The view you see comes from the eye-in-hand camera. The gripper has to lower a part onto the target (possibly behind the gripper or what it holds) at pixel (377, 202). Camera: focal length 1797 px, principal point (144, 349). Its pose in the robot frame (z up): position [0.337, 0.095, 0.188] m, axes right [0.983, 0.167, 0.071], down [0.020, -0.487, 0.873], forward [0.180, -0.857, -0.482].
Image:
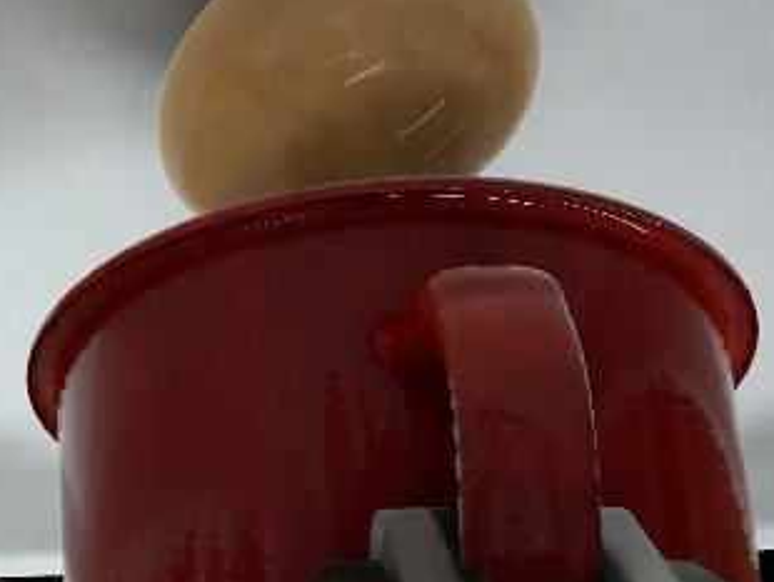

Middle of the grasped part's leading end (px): (380, 358)
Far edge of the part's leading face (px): (403, 493)
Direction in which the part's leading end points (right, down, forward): [-0.02, -0.89, 0.46]
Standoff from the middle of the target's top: 30 mm
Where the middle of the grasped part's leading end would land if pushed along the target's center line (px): (351, 168)

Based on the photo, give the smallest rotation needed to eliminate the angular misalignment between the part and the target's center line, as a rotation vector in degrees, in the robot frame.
[-2, 3, 0]

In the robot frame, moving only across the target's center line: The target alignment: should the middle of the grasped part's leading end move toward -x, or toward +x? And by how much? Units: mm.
+x, 6 mm

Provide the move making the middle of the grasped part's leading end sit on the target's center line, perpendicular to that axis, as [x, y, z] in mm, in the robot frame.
[5.9, -7.9, 0.0]

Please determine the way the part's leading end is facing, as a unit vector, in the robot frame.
[0.05, 0.03, -1.00]

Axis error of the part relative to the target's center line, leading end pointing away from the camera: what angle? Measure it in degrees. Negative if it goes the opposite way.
-1

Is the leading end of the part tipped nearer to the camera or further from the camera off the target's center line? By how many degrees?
Nearer, 1°

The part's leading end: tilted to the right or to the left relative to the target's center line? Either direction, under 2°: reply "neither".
Right

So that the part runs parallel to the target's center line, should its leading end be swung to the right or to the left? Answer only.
Left

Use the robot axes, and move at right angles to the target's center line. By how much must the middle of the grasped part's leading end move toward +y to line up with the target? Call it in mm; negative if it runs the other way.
-8

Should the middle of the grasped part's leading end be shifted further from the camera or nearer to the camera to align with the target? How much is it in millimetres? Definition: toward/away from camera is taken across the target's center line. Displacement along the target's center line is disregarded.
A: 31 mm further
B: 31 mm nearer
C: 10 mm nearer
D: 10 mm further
D
